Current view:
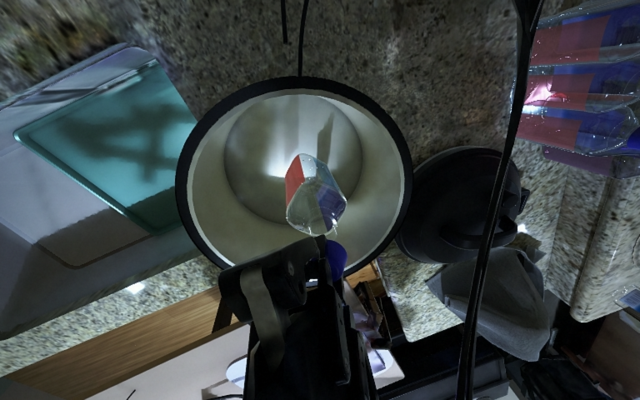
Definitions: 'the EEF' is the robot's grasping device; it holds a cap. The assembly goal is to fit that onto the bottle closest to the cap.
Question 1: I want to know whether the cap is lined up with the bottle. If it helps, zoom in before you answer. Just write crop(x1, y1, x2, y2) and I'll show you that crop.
crop(280, 200, 380, 300)
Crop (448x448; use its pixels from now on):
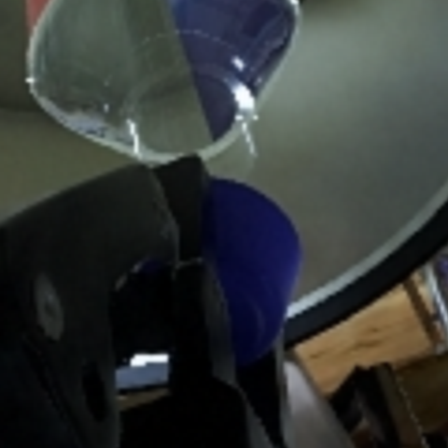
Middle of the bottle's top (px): (197, 160)
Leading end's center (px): (221, 241)
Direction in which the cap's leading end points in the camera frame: [0.27, -0.45, 0.85]
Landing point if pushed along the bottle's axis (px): (198, 161)
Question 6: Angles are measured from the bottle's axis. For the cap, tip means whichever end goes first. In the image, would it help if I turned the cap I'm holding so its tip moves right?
No
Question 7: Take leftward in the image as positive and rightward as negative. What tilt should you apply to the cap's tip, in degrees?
24°
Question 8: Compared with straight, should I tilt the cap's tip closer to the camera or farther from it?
Closer to the camera.
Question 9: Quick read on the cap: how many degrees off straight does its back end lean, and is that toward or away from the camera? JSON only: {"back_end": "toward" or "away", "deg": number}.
{"back_end": "toward", "deg": 6}
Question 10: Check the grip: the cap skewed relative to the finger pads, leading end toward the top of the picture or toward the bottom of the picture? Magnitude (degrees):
Hard to tell from this view: probably between 46 deg up and 11 deg down. I'd look again from closer, or from another side.
